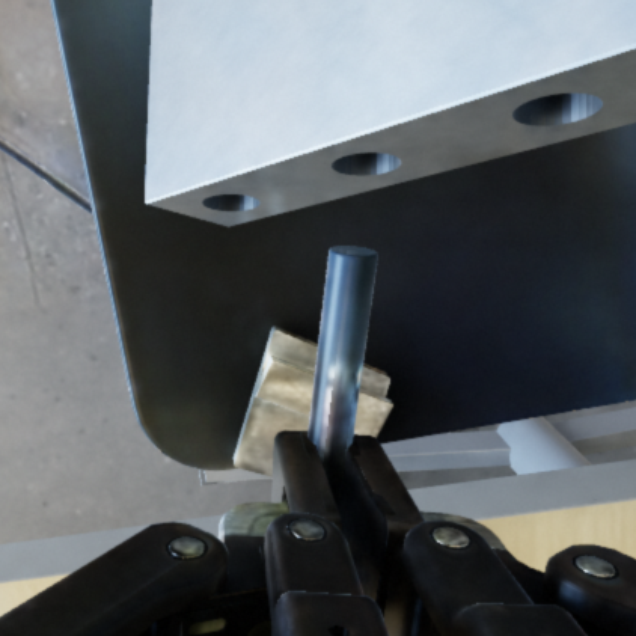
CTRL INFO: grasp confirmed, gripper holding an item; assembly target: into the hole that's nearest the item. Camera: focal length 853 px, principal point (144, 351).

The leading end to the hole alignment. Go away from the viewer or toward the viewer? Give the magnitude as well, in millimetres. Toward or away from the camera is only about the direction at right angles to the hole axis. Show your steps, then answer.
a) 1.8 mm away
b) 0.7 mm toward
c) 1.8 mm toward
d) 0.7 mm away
Leading end at (353, 250), hole at (366, 164)
Gap along the axis ≈ 16.0 mm
Pushed straight in, it lands at (354, 161)
Its miss has a component of 3.4 px toward the viewer
Scale that way ≈ 1.91 px/mm
Offset = 3.4 / 1.91 = 1.8 mm
Final answer: a

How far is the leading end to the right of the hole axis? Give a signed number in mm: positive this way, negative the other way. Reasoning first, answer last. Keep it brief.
Leading end at (353, 250), hole at (366, 164)
Gap along the axis ≈ 16.0 mm
Pushed straight in, it lands at (354, 161)
Its miss has a component of 11.6 px to the left
Scale that way ≈ 5.82 px/mm
Offset = 11.6 / 5.82 = 2.0 mm
Final answer: -2.0

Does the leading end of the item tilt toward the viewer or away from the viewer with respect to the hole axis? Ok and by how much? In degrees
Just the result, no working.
toward, 26 degrees

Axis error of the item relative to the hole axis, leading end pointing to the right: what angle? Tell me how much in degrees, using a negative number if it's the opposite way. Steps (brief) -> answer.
Leading end at (353, 250)
30 mm back along its center line: (333, 408)
If it were straight, that would be at (352, 422)
The difference has a component of 20.1 px to the left
At about 5.76 px/mm, that's 20.1 / 5.76 = 3.5 mm
Its tail end leans asin(3.5 / 30) = 7° that way, so its leading end points to the right
Final answer: 7

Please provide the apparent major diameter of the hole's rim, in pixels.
70 px

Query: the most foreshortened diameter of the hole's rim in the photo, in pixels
23 px

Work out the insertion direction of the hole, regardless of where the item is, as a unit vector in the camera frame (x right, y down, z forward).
[0.04, -0.99, 0.12]

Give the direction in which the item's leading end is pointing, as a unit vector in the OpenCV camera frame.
[0.04, -0.94, -0.34]

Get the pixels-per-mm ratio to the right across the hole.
5.8
